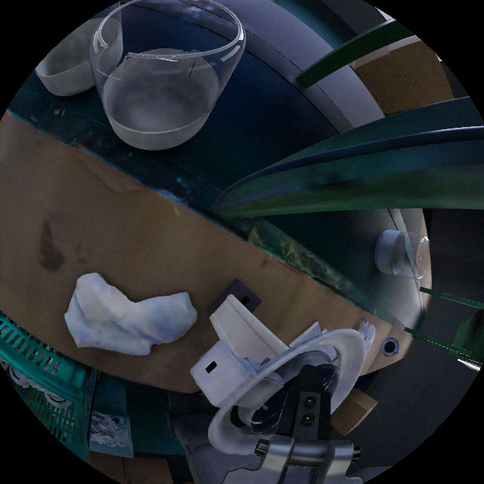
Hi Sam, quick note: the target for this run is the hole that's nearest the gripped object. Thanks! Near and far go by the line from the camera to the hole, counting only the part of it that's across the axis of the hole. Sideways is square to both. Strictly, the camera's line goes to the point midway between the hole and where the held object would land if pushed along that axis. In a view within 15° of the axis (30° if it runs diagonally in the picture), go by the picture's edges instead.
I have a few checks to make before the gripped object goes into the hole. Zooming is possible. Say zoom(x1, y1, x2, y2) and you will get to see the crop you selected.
zoom(180, 250, 320, 390)
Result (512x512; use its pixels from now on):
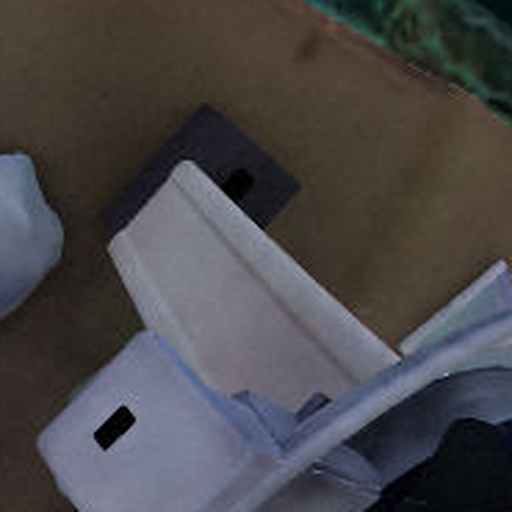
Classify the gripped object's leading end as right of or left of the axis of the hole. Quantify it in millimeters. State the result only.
left, 16.0 mm
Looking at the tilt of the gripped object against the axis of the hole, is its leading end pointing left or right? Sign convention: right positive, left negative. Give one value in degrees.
1
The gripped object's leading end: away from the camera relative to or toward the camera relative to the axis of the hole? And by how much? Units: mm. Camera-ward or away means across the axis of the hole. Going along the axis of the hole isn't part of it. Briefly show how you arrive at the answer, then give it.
Leading end at [152, 209], hole at [207, 218]
Gap along the axis ≈ 1.3 mm
Pushed straight in, it lands at [151, 208]
Its miss has a component of 42.7 px toward the camera
Scale that way ≈ 1.91 px/mm
Offset = 42.7 / 1.91 = 22.4 mm
Final answer: toward, 22.4 mm
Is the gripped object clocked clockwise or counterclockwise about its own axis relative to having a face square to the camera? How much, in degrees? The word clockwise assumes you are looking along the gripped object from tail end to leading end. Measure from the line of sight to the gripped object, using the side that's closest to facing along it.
counterclockwise, 17°
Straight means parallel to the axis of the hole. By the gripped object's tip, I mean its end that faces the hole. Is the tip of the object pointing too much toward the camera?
No
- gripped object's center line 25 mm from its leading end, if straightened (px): [173, 237]
